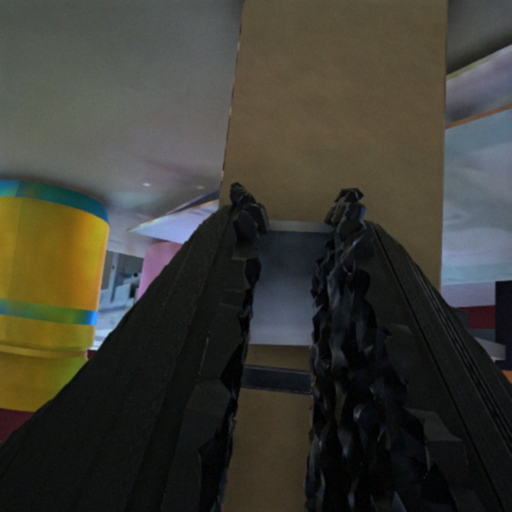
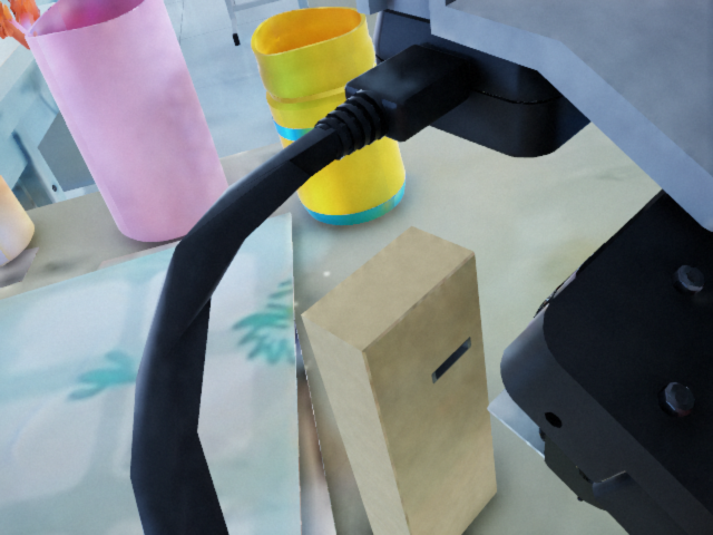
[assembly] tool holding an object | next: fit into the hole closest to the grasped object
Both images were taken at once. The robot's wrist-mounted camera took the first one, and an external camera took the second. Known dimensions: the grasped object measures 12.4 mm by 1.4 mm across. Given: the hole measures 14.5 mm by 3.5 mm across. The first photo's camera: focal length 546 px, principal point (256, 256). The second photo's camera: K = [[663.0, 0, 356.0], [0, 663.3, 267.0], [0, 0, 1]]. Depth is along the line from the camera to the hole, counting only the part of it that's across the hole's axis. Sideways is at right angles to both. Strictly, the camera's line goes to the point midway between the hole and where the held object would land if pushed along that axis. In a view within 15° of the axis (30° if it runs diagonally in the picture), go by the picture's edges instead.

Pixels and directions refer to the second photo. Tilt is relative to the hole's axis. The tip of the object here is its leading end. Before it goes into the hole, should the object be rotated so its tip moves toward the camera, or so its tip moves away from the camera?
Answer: It should be rotated so its tip moves away from the camera.
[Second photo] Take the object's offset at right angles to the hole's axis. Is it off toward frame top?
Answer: No
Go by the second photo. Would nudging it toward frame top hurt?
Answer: No
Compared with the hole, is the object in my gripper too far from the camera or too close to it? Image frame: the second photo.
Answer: It's too far from the camera.
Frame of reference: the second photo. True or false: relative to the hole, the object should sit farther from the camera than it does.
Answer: False
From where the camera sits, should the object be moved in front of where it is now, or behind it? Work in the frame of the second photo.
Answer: in front
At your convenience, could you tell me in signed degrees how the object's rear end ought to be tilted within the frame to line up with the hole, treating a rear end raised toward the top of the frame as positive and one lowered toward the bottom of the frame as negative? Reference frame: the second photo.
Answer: +11.6°
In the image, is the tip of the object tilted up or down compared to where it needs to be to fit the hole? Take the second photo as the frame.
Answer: up
